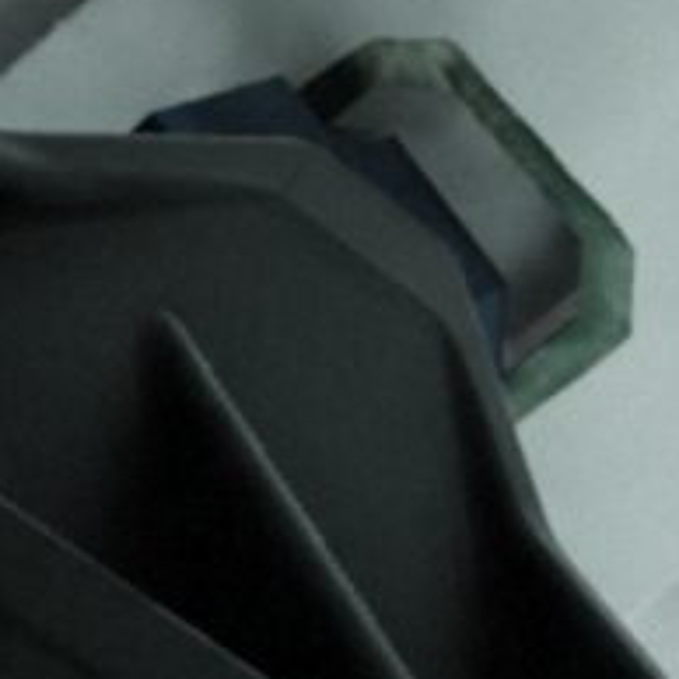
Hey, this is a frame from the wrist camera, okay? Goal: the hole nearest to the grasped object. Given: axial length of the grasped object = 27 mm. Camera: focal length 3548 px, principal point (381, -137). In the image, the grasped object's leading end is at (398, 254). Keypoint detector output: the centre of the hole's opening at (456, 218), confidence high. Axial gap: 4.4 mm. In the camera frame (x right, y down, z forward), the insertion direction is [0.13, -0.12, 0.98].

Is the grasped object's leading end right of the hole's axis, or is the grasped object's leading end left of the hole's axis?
left

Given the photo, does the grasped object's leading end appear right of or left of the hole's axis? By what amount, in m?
left, 0.003 m

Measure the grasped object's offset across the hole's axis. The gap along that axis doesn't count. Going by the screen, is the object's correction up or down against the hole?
The correction is up on the screen.

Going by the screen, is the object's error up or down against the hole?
The error is down on the screen.

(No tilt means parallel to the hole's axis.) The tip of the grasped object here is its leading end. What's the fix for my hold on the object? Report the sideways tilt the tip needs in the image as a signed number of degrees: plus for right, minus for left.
-15.8°

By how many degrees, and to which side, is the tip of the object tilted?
15.8° to the right
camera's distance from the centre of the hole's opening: 21.3 cm
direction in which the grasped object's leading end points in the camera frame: [0.40, -0.07, 0.91]
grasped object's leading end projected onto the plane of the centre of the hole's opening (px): (408, 237)
